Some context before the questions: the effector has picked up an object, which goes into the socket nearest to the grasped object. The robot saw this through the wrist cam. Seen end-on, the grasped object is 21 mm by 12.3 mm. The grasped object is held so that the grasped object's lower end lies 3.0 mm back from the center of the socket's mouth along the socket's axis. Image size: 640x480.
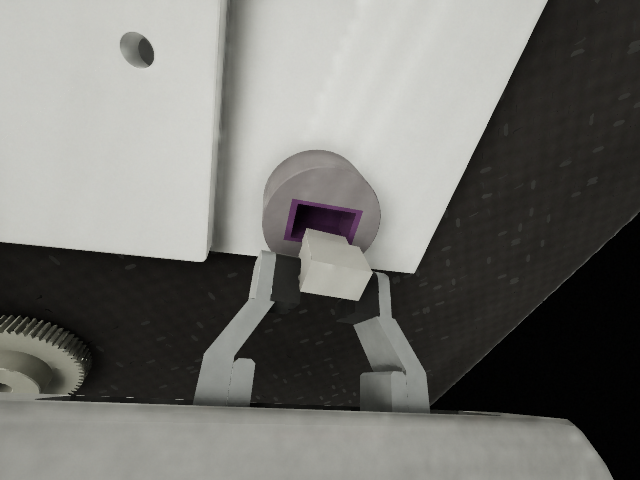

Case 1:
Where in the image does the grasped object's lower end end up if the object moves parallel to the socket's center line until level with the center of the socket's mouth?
(321, 237)

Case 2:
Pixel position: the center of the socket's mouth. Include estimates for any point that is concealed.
(323, 225)

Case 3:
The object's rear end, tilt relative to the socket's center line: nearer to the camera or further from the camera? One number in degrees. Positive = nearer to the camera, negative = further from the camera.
0

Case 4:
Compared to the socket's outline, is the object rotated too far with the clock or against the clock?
with

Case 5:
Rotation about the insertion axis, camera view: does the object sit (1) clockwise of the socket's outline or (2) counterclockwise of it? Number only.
1

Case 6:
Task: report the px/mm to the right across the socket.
2.5

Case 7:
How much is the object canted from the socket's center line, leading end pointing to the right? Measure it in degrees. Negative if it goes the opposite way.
-1

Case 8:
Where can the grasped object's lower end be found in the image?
(323, 241)

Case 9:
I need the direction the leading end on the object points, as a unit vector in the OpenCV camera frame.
[-0.16, -0.50, 0.85]

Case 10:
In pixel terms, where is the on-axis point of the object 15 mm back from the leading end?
(330, 262)

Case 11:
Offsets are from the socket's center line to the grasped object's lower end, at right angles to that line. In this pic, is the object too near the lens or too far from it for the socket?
Too far

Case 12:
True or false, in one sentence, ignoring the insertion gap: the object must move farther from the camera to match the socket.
False, it must not move farther from the camera.
